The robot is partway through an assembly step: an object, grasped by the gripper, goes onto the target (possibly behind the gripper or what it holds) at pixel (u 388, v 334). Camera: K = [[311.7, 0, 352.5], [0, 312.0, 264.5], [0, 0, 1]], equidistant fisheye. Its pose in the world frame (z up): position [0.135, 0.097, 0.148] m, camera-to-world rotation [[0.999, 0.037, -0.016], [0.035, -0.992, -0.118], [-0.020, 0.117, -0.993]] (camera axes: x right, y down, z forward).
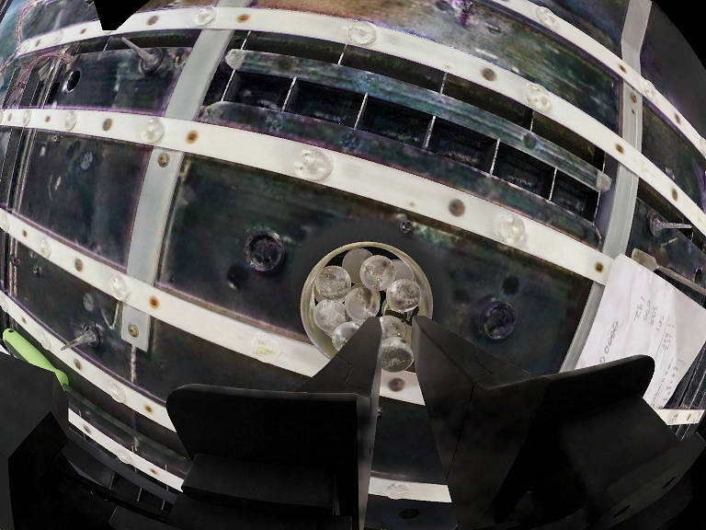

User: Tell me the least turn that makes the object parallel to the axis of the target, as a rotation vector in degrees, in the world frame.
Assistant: [-11, 0, 0]
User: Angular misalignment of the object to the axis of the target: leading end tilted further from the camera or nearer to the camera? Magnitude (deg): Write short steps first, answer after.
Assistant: If it were straight, the object would be seen about 24° from end-on
It's seen about 34° from end-on
Its back end leans 34 - 24 = 10° further from the camera, so its leading end points nearer to the camera
=> 10° nearer
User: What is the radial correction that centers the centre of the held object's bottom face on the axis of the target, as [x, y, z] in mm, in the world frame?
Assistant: [-0.4, 0.2, 0.0]
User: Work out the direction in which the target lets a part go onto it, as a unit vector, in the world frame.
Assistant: [0.00, 0.00, -1.00]
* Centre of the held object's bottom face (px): (394, 353)
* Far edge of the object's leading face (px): (398, 369)
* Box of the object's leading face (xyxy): [373, 336, 414, 370]
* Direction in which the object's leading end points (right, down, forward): [0.03, -0.30, 0.95]
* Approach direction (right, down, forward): [0.02, -0.12, 0.99]
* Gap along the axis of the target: 21.8 mm
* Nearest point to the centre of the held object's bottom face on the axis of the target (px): (393, 353)
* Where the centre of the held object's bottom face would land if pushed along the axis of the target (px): (389, 334)
